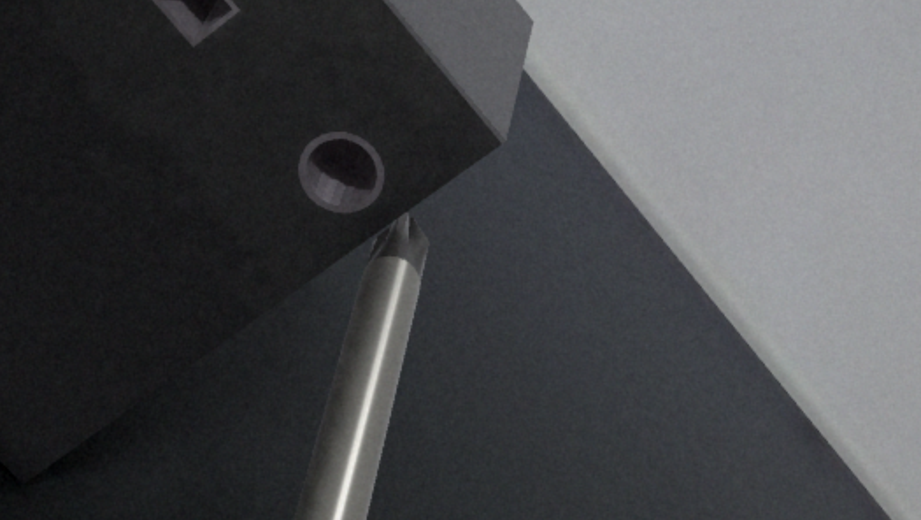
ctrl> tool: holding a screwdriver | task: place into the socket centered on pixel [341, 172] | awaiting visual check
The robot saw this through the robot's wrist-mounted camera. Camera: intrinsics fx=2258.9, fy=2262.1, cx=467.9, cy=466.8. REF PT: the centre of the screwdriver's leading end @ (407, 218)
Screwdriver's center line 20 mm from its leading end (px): (381, 318)
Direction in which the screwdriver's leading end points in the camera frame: [0.09, -0.54, 0.84]
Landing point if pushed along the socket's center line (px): (420, 173)
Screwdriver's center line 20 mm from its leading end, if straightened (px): (378, 314)

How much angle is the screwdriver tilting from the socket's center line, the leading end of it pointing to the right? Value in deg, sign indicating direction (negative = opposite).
-1

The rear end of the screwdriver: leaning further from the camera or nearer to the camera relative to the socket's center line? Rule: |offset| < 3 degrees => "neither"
neither

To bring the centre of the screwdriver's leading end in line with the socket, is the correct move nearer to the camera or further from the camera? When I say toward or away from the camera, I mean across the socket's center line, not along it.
Further

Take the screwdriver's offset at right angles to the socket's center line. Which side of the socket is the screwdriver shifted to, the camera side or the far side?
The camera side, 2.8 mm.

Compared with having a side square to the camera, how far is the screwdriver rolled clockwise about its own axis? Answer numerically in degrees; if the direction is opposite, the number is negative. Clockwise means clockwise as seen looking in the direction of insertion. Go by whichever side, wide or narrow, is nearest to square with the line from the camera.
+29

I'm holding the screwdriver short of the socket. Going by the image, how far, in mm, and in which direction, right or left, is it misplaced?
7.6 mm, right

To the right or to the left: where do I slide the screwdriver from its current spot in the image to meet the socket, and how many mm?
To the left, 7.6 mm
